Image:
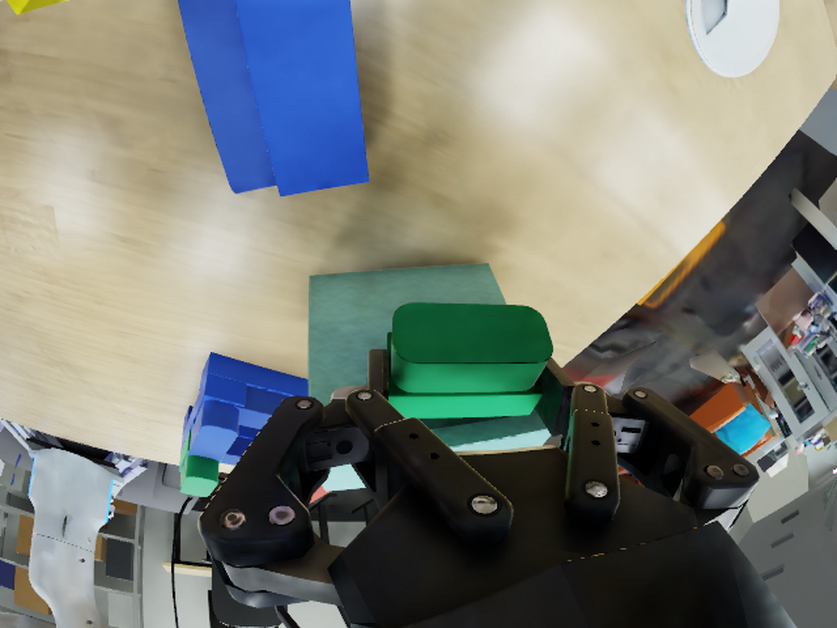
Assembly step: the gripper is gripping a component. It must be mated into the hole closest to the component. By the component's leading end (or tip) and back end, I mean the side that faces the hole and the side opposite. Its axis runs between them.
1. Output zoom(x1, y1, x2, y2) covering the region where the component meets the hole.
zoom(260, 260, 560, 560)
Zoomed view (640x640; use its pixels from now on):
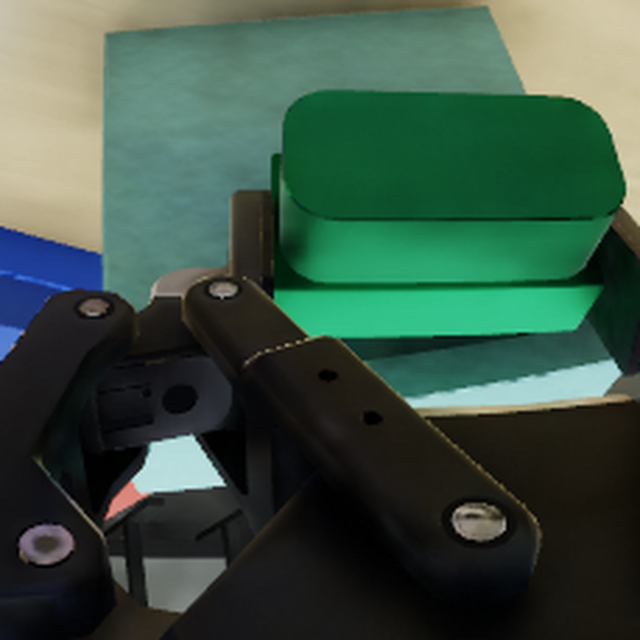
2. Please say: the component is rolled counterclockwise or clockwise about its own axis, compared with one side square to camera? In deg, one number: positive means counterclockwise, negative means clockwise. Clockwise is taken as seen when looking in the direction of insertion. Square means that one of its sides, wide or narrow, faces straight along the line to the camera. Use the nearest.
21
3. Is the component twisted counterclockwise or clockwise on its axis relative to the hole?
clockwise
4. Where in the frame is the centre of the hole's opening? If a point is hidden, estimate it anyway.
(407, 282)
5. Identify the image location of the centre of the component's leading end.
(421, 269)
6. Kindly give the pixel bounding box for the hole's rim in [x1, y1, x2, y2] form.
[247, 202, 569, 373]
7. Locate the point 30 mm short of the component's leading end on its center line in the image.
(448, 184)
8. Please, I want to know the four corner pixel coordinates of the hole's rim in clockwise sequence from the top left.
(247, 233), (523, 202), (569, 327), (266, 373)
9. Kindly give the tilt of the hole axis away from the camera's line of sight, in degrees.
31°
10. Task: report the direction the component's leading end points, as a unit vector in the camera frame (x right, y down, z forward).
[-0.08, 0.65, 0.75]
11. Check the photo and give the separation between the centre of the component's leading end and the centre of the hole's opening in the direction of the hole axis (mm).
10 mm
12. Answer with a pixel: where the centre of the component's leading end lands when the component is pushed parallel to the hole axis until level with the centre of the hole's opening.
(414, 292)
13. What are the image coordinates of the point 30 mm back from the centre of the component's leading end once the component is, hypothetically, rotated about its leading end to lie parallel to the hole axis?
(446, 182)
